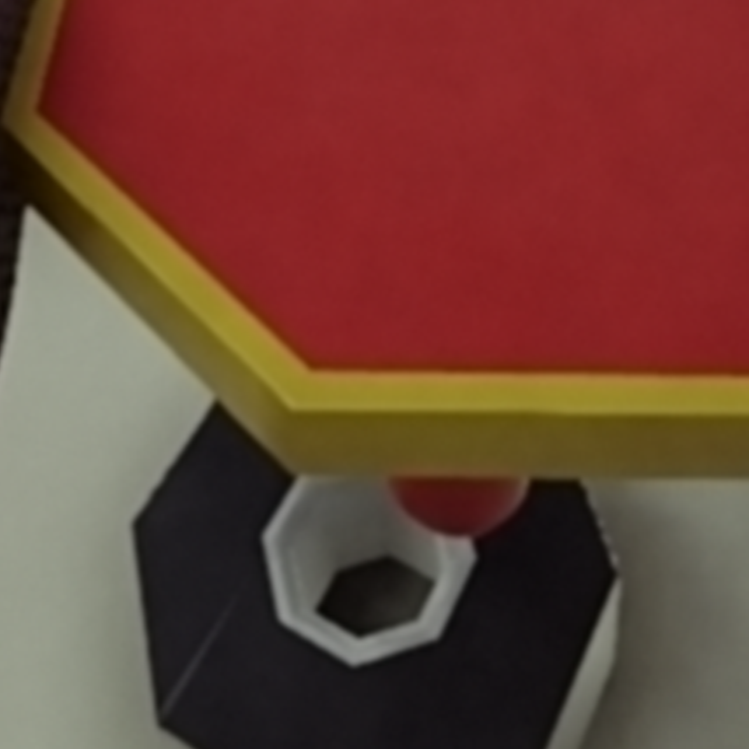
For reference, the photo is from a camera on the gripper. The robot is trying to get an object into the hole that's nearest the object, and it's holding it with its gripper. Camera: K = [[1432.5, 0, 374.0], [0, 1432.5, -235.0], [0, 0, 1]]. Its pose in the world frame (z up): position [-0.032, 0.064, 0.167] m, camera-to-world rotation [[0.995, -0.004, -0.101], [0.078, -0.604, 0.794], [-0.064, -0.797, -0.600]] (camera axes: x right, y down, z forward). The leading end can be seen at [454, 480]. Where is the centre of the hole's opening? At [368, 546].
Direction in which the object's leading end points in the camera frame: [-0.03, 0.84, 0.55]
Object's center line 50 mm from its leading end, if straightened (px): [431, 116]
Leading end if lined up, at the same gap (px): [358, 473]
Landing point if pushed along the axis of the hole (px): [458, 552]
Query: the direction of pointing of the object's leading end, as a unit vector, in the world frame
[-0.09, -0.07, -0.99]
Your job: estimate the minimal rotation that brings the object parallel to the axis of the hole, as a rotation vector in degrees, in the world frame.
[4, -5, 0]
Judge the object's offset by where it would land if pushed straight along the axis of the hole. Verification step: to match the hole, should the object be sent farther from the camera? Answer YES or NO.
YES
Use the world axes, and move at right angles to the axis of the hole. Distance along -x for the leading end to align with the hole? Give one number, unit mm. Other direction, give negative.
+8.7
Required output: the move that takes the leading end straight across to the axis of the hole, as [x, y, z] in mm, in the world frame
[-8.7, 0.1, 0.0]
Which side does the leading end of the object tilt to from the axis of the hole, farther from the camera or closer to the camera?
Closer
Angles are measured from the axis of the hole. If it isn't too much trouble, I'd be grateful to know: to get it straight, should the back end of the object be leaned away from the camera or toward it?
Toward
